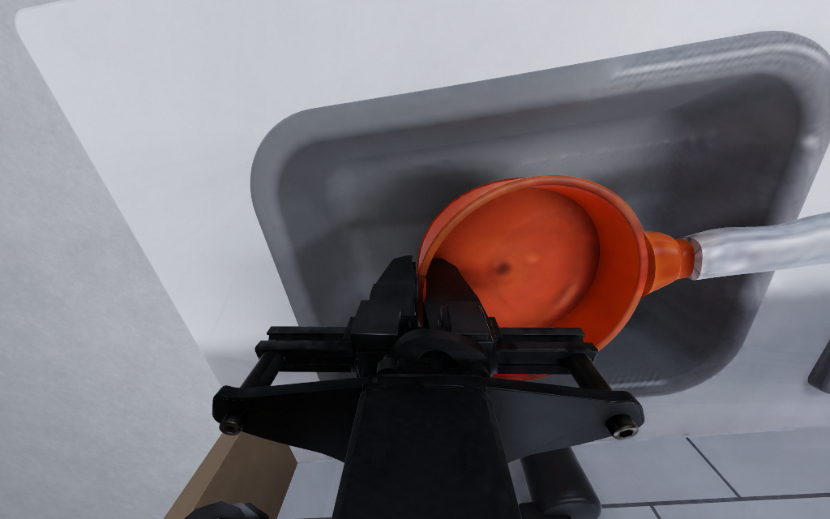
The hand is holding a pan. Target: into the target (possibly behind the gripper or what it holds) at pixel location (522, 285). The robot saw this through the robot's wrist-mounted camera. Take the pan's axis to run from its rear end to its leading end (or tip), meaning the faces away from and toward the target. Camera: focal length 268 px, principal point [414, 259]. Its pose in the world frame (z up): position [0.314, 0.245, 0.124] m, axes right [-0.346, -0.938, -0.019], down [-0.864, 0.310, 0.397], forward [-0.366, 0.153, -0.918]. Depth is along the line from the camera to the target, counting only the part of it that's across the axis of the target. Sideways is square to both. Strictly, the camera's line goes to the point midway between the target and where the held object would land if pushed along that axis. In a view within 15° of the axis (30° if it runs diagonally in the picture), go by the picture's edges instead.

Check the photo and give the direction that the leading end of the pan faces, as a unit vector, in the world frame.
[0.00, 0.00, -1.00]
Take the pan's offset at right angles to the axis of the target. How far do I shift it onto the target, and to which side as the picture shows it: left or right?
1.0 mm to the right
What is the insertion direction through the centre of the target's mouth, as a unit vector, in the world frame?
[0.00, 0.00, -1.00]
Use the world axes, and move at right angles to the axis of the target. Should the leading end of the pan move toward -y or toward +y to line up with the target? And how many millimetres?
-y, 4.7 mm
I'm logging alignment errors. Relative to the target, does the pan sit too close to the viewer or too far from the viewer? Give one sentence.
It sits too close to the viewer.
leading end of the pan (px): [508, 269]
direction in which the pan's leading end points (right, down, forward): [0.01, -0.40, 0.92]
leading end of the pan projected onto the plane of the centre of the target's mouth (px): [508, 269]
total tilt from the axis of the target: 0 deg
